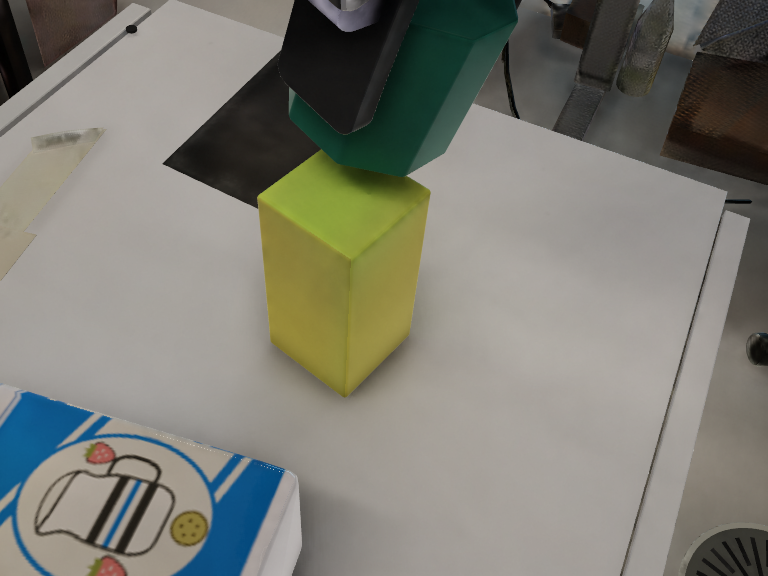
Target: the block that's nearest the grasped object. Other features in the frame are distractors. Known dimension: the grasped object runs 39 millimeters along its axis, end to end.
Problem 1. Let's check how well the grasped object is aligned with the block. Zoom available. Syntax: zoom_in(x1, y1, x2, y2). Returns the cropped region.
zoom_in(200, 0, 520, 320)
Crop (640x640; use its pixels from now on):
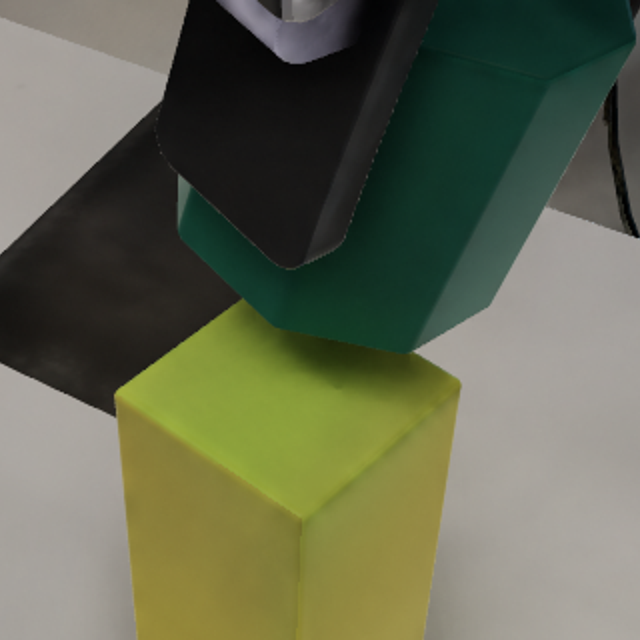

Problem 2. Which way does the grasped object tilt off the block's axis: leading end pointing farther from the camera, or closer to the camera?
Farther

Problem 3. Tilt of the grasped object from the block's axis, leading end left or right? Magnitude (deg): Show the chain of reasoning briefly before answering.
Leading end at (334, 226)
10 mm back along its center line: (361, 163)
If it were straight, that would be at (338, 156)
The difference has a component of 22.9 px right
At about 8.89 px/mm, that's 22.9 / 8.89 = 2.6 mm
Its rear end leans asin(2.6 / 10) = 15° that way, so its leading end points left
Answer: Left, 15°

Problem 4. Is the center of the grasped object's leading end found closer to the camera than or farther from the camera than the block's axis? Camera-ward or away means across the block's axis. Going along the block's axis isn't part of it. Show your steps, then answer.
Leading end at (334, 226), block at (290, 384)
Gap along the axis ≈ 10.9 mm
Pushed straight on, it lands at (330, 297)
Its miss has a component of 88.9 px farther from the camera
Scale that way ≈ 5.76 px/mm
Offset = 88.9 / 5.76 = 15.4 mm
Answer: Farther

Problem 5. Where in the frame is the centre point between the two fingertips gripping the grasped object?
(387, 156)

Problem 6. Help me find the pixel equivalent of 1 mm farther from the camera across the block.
6.1

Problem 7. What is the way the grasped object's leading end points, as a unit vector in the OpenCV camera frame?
[-0.32, 0.54, 0.78]

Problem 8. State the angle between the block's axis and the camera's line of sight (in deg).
45°

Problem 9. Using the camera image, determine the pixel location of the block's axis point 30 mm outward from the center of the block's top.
(297, 173)
